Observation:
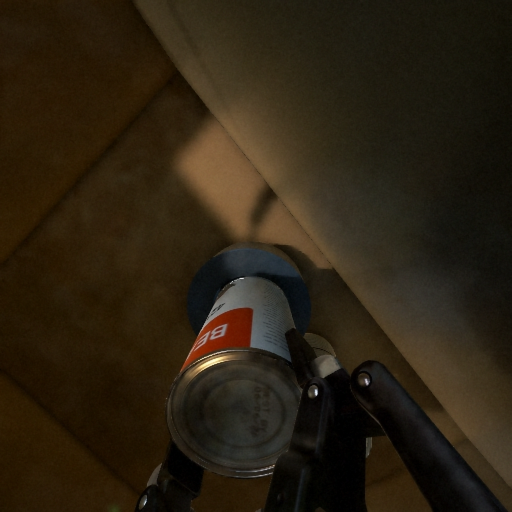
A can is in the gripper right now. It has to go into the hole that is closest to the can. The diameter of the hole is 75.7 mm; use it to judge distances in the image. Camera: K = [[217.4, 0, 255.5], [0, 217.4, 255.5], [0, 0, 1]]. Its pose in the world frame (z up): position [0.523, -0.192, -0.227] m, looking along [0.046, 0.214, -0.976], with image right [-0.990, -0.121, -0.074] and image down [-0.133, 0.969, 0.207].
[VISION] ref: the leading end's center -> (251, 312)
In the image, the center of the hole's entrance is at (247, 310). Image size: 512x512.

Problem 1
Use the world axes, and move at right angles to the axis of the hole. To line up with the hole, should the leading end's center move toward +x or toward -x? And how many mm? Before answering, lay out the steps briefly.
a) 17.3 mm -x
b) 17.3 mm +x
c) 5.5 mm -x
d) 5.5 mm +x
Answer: Move to the right ≈ -4.9 mm, along [-1.00, 0.09, 0.00]
Move away from the viewer ≈ 6.8 mm, along [0.09, 1.00, 0.00]
x: -4.9 × -1.0 + 6.8 × 0.09 = 5.5 mm
=> d
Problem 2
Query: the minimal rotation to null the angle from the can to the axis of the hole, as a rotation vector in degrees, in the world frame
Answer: [0, 3, 0]
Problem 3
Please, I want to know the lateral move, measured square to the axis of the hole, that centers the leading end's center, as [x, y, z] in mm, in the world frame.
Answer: [5.5, 6.4, 0.0]
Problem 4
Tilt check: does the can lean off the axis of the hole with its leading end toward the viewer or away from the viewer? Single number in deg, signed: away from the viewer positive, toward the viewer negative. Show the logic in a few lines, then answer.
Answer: If it were straight, the can would be seen about 27° from end-on
It's seen about 27° from end-on
Its rear end leans 27 - 27 = 0°
=> 0
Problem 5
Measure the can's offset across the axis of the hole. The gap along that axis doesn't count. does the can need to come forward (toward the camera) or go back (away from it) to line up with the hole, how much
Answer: back, 6.8 mm
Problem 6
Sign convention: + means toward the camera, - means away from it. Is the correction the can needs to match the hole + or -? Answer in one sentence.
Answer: The correction is -.
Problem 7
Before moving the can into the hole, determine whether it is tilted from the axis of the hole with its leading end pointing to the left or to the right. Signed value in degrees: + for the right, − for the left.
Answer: -3
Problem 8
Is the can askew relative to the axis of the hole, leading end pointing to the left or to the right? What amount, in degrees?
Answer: 3° left
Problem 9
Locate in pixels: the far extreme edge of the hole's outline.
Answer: (240, 341)
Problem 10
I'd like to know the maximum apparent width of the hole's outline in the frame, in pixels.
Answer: 71
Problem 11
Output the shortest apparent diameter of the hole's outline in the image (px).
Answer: 65
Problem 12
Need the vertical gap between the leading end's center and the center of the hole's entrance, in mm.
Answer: 16.3
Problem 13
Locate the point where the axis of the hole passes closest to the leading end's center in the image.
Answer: (245, 317)
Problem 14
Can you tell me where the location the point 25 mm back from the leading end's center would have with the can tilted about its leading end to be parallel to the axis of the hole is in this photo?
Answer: (249, 325)
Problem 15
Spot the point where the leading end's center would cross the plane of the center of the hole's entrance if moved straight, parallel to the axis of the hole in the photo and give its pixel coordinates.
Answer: (253, 305)
